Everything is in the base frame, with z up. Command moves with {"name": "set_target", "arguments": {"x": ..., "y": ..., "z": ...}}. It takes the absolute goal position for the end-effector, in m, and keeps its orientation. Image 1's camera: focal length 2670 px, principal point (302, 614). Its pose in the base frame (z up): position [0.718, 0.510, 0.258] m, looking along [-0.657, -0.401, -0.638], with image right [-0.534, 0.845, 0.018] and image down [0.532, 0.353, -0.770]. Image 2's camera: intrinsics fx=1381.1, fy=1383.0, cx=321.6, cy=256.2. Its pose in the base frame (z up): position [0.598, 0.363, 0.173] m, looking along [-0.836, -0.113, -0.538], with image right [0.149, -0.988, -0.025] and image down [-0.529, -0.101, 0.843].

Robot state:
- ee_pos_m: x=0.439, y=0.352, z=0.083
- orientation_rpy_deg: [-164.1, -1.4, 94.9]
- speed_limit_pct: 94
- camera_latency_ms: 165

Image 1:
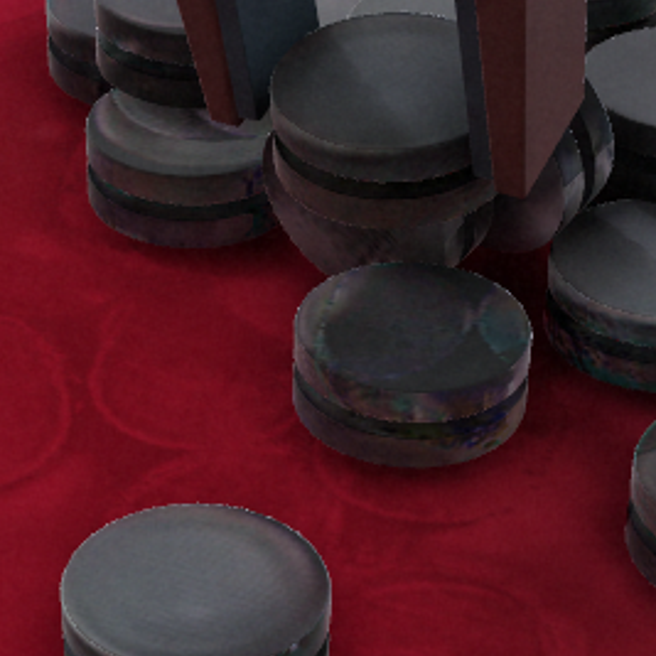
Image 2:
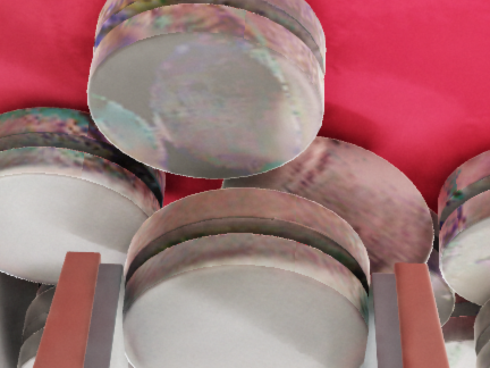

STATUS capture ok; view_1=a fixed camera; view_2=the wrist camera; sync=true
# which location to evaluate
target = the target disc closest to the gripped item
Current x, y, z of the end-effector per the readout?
x=0.439, y=0.352, z=0.083
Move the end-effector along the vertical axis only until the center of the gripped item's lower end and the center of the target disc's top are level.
{"name": "set_target", "arguments": {"x": 0.439, "y": 0.352, "z": 0.063}}
